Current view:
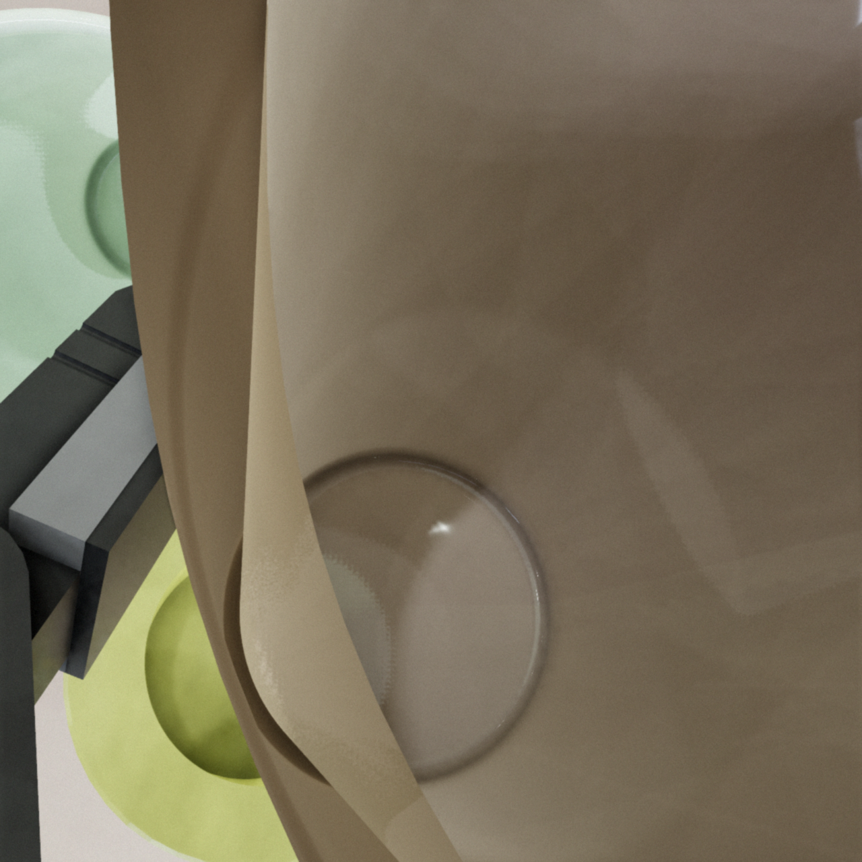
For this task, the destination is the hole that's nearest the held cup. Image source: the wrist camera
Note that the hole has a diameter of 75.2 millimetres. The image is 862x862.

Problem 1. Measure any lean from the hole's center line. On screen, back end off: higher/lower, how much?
Lower, 2°
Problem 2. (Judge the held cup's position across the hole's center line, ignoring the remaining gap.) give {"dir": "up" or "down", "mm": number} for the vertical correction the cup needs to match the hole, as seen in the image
{"dir": "up", "mm": 1.4}
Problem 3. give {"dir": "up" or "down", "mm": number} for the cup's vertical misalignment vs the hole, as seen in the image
{"dir": "down", "mm": 1.4}
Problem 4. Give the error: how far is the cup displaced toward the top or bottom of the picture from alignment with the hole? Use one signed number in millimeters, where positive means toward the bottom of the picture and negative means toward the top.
+1.4 mm
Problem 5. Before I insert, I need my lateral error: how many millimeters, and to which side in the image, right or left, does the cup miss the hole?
4.9 mm, right
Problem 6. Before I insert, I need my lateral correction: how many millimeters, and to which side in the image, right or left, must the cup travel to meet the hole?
4.9 mm, left
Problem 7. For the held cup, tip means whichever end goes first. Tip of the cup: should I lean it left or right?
Left.
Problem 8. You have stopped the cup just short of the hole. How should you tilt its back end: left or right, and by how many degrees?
Right, 4°
